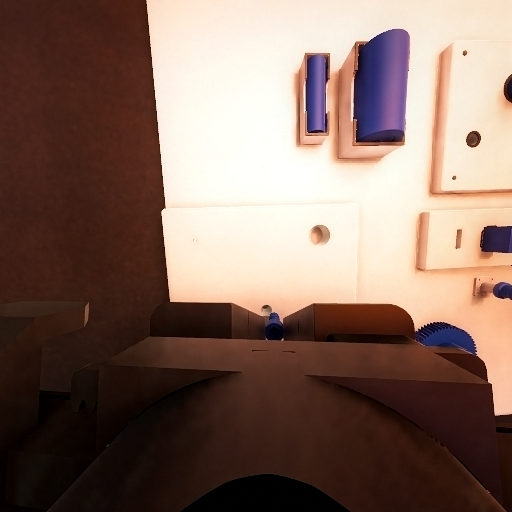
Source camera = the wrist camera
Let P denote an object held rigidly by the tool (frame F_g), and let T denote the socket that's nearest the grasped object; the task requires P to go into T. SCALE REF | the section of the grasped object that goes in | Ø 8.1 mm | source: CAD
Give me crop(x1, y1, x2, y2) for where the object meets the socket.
crop(220, 280, 320, 380)
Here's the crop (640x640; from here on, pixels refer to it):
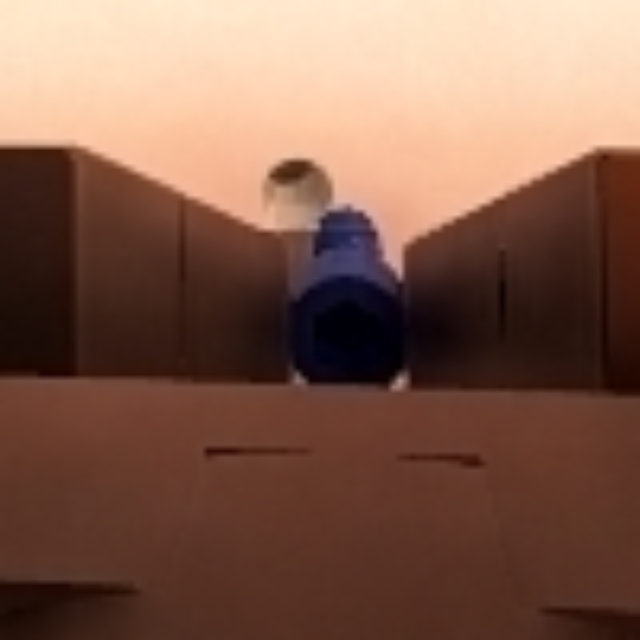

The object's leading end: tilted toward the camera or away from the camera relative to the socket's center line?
Away

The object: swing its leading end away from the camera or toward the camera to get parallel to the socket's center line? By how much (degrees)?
Toward, 9°

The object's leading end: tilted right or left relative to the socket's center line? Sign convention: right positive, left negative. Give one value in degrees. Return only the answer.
+7

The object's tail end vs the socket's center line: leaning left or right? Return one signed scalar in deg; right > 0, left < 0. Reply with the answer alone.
-7

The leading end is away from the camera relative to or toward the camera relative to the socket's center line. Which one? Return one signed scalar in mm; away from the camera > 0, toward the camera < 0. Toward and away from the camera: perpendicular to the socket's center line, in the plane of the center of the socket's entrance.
+5.9

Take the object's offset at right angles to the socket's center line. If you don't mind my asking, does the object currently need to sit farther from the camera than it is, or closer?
closer
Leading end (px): (347, 239)
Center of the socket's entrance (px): (296, 194)
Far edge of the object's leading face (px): (356, 271)
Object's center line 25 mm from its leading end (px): (348, 323)
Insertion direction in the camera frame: [-0.06, -0.11, 0.99]
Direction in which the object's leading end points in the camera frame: [0.10, 0.00, 1.00]
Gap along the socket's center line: 3.7 mm
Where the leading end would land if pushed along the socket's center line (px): (342, 226)
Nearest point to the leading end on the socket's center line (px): (300, 206)
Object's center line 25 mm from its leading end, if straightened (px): (385, 351)
